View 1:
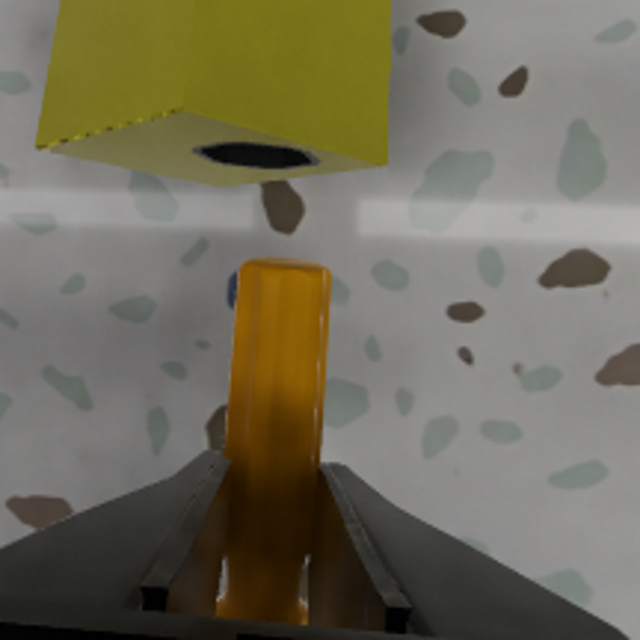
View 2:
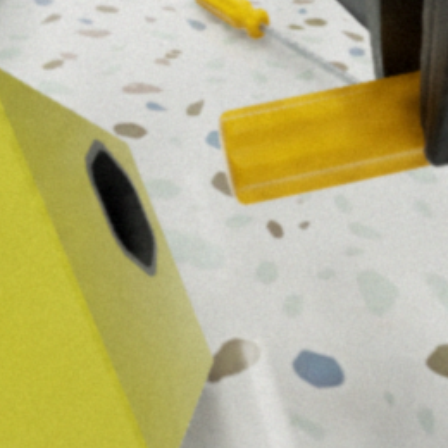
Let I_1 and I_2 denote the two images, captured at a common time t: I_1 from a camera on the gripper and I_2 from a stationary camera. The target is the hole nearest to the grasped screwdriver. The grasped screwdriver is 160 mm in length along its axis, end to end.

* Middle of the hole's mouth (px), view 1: (256, 156)
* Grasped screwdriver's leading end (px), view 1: (286, 260)
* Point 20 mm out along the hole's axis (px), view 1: (248, 261)
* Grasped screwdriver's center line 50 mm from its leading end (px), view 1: (265, 541)
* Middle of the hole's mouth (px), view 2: (126, 209)
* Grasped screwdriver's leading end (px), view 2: (224, 161)
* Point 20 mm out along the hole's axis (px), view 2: (230, 168)
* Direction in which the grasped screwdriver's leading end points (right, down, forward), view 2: [-0.97, 0.22, -0.06]
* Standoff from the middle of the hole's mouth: 19 mm
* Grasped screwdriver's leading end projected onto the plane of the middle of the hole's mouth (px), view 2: (133, 197)
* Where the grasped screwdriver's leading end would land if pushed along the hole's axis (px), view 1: (292, 161)

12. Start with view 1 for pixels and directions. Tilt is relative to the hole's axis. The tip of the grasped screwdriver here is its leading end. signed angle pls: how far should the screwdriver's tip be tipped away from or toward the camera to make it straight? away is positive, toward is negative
+10.7°

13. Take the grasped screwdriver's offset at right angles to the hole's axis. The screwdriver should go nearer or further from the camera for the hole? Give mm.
Nearer, 3 mm.

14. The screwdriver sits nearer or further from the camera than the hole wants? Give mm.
Further, 3 mm.

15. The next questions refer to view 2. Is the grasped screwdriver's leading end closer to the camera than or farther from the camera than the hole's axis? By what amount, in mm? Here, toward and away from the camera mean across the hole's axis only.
Farther, 7 mm

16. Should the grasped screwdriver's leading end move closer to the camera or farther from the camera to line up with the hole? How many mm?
Closer, 7 mm
